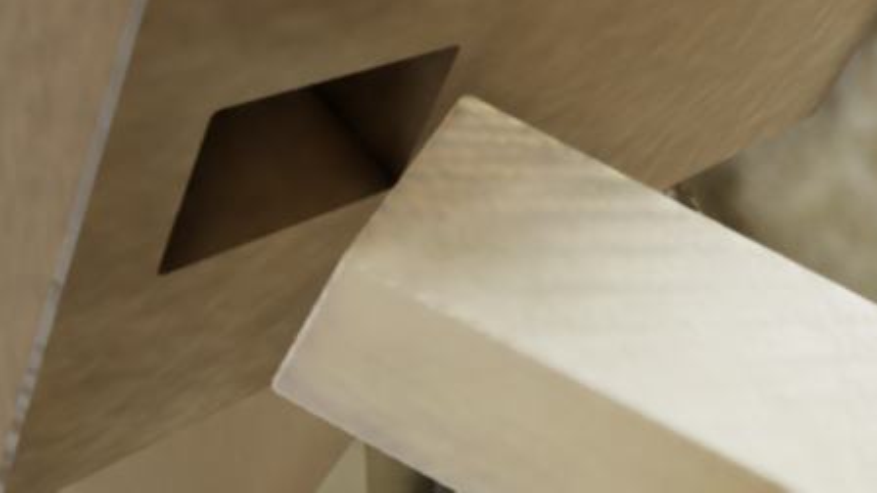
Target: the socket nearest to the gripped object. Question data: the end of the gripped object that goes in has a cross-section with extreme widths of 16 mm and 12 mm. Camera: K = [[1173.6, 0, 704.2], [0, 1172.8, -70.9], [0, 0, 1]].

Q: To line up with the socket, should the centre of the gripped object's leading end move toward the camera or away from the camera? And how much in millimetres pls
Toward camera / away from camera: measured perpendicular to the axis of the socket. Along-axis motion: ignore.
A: 0 mm
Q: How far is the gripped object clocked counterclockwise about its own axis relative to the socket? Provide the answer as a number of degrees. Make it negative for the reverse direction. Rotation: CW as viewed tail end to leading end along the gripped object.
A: -1.1
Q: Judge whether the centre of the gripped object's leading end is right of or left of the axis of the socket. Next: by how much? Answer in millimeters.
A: 0 mm
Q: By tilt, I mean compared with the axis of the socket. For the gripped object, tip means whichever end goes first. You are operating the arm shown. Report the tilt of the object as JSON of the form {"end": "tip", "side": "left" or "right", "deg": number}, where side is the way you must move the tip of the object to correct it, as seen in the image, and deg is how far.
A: {"end": "tip", "side": "right", "deg": 20.7}
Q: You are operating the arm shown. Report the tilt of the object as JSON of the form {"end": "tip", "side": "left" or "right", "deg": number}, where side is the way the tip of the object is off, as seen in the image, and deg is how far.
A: {"end": "tip", "side": "left", "deg": 20.7}
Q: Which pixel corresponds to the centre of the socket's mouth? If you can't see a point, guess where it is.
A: [317, 154]
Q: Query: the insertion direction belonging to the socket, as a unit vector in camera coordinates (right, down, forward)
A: [-0.69, -0.60, 0.41]
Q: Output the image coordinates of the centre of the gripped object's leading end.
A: [367, 226]
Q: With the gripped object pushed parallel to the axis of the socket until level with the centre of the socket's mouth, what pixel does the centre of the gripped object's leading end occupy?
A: [313, 159]
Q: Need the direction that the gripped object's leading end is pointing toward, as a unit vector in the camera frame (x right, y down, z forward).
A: [-0.87, -0.48, -0.01]
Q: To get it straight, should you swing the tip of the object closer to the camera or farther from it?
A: farther
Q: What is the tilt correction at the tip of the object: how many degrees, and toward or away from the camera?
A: 18.3° away from the camera
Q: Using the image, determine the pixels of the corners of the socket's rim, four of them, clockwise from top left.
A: [212, 111], [462, 43], [396, 186], [155, 278]
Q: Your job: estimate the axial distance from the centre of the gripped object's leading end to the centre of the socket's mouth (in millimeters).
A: 6 mm
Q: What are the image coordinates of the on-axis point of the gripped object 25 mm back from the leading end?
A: [754, 437]
